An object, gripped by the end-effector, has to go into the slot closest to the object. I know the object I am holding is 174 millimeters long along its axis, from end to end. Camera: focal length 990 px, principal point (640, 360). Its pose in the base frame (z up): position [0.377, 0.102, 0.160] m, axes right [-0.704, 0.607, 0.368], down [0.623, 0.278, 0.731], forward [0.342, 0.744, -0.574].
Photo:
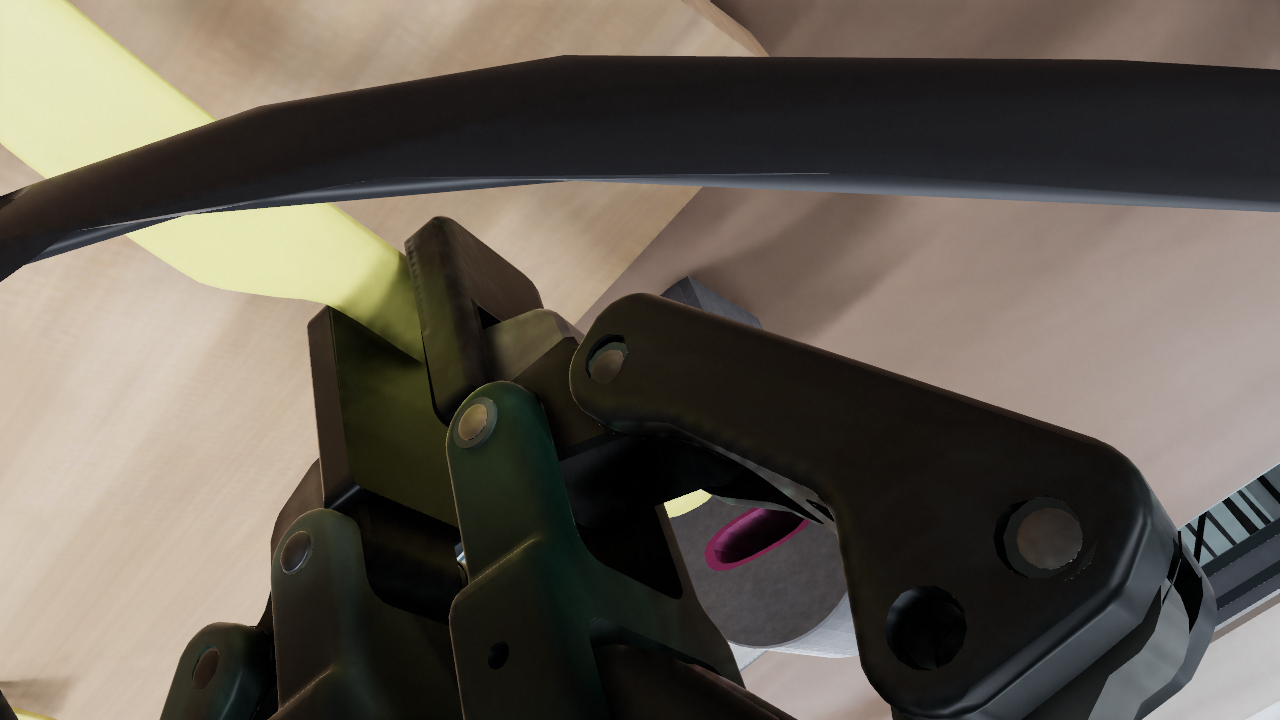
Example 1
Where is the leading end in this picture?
(693, 504)

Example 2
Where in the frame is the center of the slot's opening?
(759, 529)

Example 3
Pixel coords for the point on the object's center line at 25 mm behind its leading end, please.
(627, 457)

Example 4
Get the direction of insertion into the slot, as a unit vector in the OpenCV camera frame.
[0.61, 0.28, 0.74]

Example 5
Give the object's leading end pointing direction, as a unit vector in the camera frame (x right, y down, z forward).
[0.55, 0.46, 0.70]

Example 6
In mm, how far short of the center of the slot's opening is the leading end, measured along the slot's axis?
22.2 mm

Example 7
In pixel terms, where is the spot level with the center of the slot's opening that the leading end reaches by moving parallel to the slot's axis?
(749, 520)

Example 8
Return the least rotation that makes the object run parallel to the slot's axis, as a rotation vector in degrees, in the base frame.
[-8, 0, 8]

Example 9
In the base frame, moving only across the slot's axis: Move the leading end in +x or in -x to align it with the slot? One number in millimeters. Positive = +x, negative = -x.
-1.3

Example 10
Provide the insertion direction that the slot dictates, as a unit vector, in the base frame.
[0.00, 1.00, 0.00]

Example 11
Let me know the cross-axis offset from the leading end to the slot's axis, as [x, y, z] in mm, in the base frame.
[-1.3, 0.0, 3.3]

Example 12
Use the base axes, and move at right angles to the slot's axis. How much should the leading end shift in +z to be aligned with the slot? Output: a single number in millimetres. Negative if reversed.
3.3

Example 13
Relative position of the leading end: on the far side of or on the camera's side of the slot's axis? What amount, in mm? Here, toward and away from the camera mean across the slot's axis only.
3.3 mm to the far side

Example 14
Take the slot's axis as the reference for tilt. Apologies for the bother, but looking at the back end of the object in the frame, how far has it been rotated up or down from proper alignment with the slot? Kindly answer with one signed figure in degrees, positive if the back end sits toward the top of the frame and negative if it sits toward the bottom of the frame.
+11.3°

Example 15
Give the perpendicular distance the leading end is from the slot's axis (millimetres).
3.6
